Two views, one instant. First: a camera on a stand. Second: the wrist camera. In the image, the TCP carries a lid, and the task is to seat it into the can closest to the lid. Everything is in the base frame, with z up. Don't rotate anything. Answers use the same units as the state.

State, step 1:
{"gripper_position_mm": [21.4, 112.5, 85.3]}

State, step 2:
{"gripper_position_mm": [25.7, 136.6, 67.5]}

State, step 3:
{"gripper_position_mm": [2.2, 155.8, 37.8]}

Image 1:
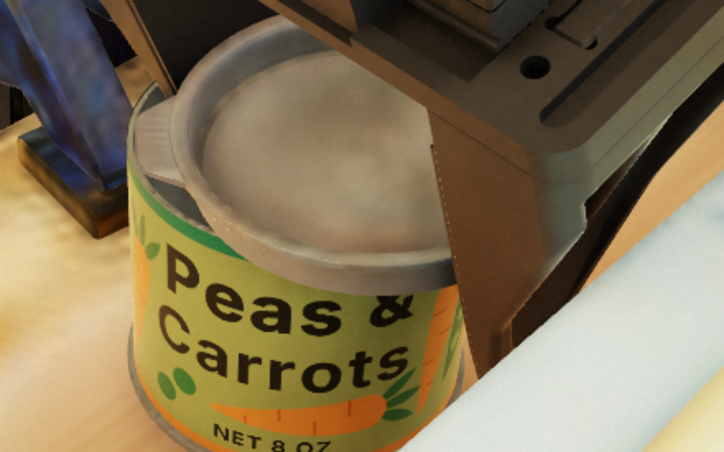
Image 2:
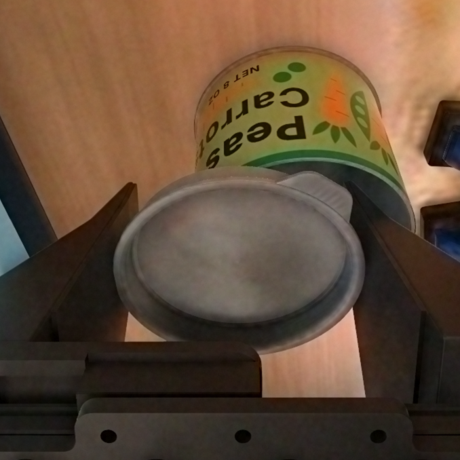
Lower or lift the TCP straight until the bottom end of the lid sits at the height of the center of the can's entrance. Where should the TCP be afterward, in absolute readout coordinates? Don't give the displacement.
[2.2, 155.8, 31.9]
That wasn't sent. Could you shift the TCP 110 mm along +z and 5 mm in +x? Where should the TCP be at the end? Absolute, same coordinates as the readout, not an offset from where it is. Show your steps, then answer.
Now at [2.2, 155.8, 37.8]
Move by [5.0, 0.0, 110.0]
x: 2.2 + 5.0 = 7.2
y: 155.8 + 0.0 = 155.8
z: 37.8 + 110.0 = 147.8
=> [7.2, 155.8, 147.8]
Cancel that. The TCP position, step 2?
[25.7, 136.6, 67.5]
